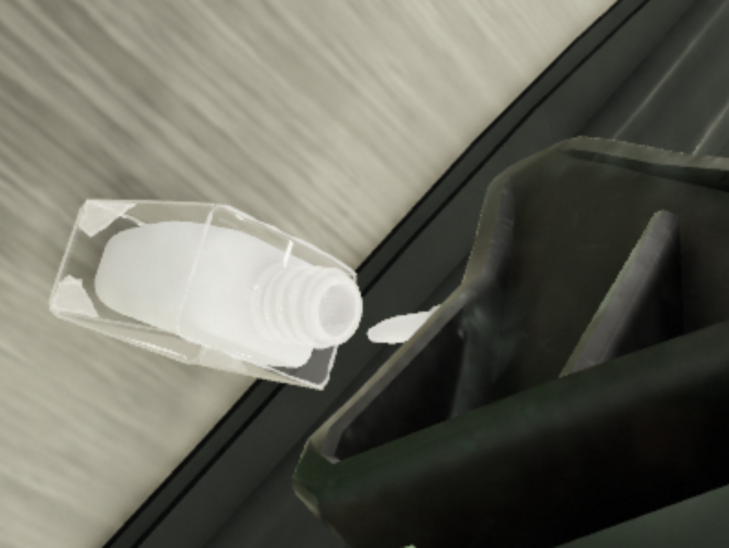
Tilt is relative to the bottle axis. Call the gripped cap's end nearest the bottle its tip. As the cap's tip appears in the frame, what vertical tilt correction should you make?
Tip tilted up

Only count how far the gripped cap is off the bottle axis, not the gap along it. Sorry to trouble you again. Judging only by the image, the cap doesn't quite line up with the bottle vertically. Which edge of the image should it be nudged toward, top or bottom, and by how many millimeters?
Top, 2.9 mm

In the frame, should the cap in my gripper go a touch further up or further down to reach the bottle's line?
up

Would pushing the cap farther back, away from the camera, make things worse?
Yes

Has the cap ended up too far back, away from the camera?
Yes

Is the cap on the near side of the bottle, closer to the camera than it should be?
No
